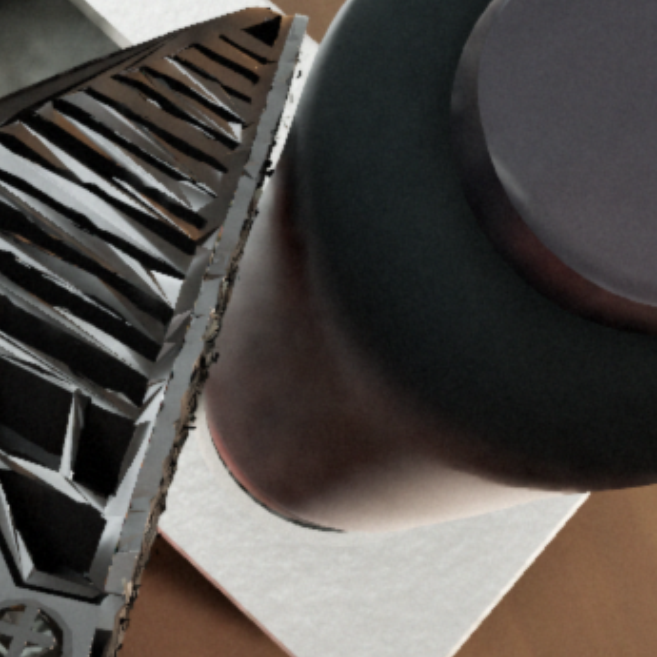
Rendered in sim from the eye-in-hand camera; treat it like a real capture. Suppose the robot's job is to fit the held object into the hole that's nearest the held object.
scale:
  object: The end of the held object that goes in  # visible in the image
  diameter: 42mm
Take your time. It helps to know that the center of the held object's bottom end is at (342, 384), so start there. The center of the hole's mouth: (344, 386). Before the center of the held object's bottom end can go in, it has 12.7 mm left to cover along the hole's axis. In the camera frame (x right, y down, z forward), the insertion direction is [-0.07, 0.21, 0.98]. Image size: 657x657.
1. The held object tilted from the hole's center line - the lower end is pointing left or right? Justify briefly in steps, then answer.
Lower end at (342, 384)
50 mm back along its center line: (424, 316)
If it were straight, that would be at (341, 380)
The difference has a component of 82.5 px right
At about 9.19 px/mm, that's 82.5 / 9.19 = 9.0 mm
Its back end leans asin(9.0 / 50) = 10° that way, so its lower end points left
=> Left
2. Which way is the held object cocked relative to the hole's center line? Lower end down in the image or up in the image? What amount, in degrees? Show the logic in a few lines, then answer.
Lower end at (342, 384)
50 mm back along its center line: (424, 316)
If it were straight, that would be at (341, 380)
The difference has a component of 64.7 px up in the image
At about 9.34 px/mm, that's 64.7 / 9.34 = 6.9 mm
Its back end leans asin(6.9 / 50) = 8° that way, so its lower end points down in the image
=> Down, 8°
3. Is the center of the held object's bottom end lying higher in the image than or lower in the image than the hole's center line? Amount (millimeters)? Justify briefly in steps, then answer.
Lower end at (342, 384), hole at (344, 386)
Gap along the axis ≈ 12.7 mm
Pushed straight in, it lands at (342, 384)
Its miss has a component of 1.1 px up in the image
Scale that way ≈ 7.36 px/mm
Offset = 1.1 / 7.36 = 0.1 mm
=> Higher, 0.1 mm
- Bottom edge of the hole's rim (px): (341, 546)
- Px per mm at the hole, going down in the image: 7.4
